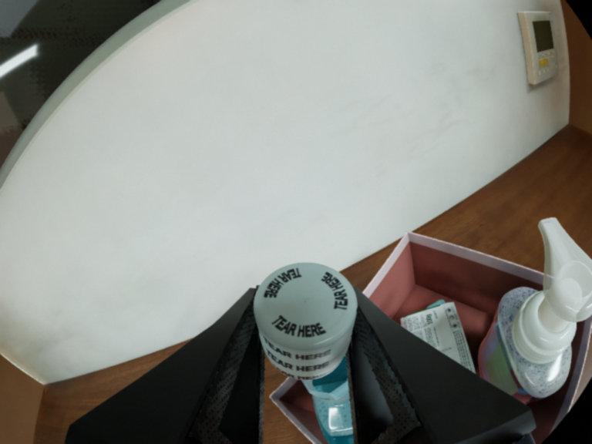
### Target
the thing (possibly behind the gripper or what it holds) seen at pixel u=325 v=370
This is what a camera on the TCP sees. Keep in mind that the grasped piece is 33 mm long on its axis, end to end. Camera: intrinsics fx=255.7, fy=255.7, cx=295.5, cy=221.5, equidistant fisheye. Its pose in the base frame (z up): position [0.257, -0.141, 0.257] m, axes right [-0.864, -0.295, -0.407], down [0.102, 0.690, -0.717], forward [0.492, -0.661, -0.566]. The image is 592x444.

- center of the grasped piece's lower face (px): [305, 343]
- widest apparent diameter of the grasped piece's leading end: 80 px
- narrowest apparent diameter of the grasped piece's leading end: 71 px
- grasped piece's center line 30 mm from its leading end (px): [305, 303]
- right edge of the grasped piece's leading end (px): [345, 341]
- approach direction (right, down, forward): [0.41, 0.72, 0.57]
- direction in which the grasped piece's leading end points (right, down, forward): [0.04, 0.77, 0.63]
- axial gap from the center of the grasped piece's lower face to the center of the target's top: 25 mm
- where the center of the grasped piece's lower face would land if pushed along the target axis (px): [325, 361]
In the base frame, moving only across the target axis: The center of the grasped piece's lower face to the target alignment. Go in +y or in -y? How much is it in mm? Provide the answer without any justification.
+y, 4 mm
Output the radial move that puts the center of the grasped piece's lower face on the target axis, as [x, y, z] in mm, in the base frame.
[-1.1, 4.0, 0.0]
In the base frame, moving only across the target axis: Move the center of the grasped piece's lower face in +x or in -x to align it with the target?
-x
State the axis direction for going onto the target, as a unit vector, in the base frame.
[0.00, 0.00, -1.00]
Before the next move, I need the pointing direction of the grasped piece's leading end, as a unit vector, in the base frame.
[0.36, 0.10, -0.93]
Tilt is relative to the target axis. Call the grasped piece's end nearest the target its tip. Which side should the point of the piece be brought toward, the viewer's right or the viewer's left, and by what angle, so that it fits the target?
The viewer's right, 22°
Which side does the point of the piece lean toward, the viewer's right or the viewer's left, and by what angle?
The viewer's left, 22°
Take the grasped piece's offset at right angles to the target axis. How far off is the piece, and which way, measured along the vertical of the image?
4 mm toward the top
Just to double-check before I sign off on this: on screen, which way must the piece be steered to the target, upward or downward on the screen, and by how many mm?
Downward, 4 mm
